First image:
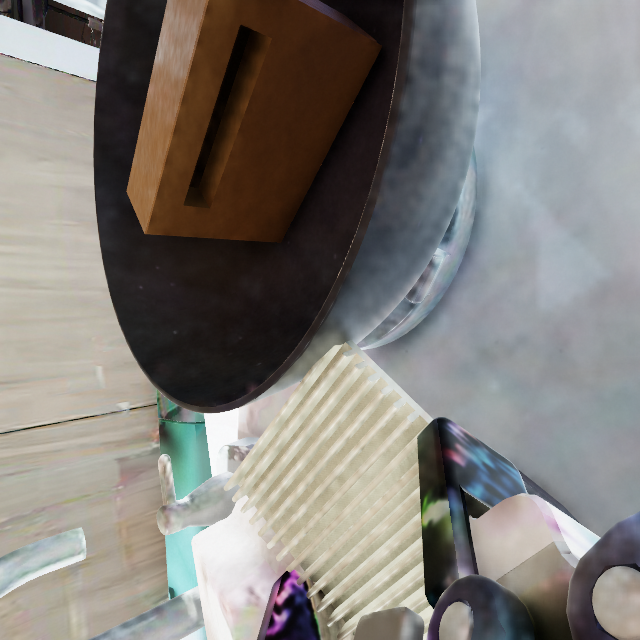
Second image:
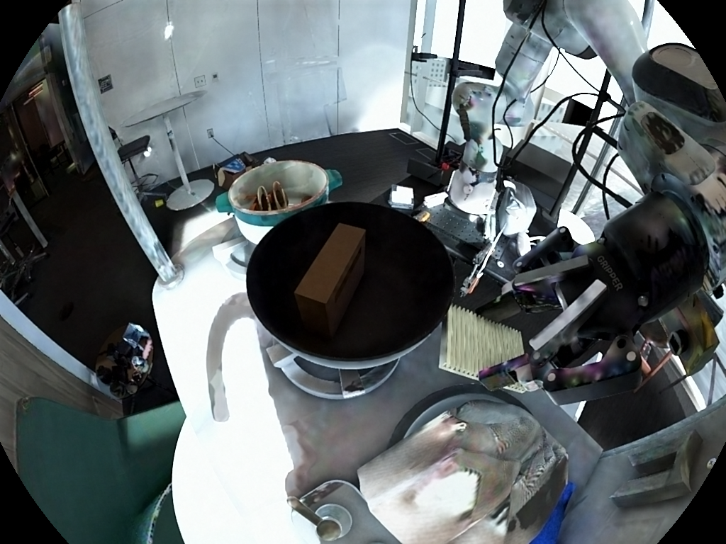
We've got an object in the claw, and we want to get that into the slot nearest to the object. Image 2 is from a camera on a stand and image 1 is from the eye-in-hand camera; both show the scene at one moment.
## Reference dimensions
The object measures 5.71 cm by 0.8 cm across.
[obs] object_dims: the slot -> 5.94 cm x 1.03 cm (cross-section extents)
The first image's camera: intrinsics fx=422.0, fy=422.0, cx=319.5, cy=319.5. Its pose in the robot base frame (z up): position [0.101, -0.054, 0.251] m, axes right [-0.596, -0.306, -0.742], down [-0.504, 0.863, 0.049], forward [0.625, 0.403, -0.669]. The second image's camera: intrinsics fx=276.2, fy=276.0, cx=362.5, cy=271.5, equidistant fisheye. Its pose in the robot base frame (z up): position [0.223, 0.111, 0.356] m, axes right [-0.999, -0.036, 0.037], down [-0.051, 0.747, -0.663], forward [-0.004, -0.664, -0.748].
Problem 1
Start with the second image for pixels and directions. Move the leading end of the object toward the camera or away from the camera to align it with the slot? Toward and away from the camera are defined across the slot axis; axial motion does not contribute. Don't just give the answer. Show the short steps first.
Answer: The second image: leading end at (443, 331), slot at (349, 273)
The first image: leading end at (279, 418), slot at (222, 130)
Let g be the gap along the axis, d the offset away from the second image's camera, and s the offset downward in the second image
s ≈ 22.2 mm
In the second image it looks 77.3 mm out along the axis: 0.97 g + 0.25 d - 0.01 s = 77.3
In the first image it looks -29.8 mm across the axis (right is positive): 0.96 d - 0.29 s = -29.8
Solving: g = 86.2 mm, d = -24.3 mm
Final answer: away
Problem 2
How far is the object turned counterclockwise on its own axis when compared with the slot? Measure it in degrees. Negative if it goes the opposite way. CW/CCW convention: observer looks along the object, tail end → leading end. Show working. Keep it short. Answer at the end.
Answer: Across its leading end, its midline runs from (442, 365) to (444, 303)
Matched to the slot, that would run from (438, 367) to (448, 300)
So it's rolled about 10° clockwise
Final answer: -10
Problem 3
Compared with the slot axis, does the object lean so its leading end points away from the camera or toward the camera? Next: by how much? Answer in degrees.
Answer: toward, 14°
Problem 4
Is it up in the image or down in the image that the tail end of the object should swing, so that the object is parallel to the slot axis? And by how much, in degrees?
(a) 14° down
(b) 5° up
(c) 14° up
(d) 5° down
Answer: b
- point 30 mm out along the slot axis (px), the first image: (261, 186)
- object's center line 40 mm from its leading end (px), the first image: (392, 548)
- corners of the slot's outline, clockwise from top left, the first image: (240, 24), (272, 38), (210, 208), (183, 205)
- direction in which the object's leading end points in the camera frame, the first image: [-0.67, -0.66, 0.34]
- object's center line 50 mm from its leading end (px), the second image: (497, 351)
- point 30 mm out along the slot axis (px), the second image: (382, 283)
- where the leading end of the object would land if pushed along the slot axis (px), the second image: (333, 297)
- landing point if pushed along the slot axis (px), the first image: (175, 210)
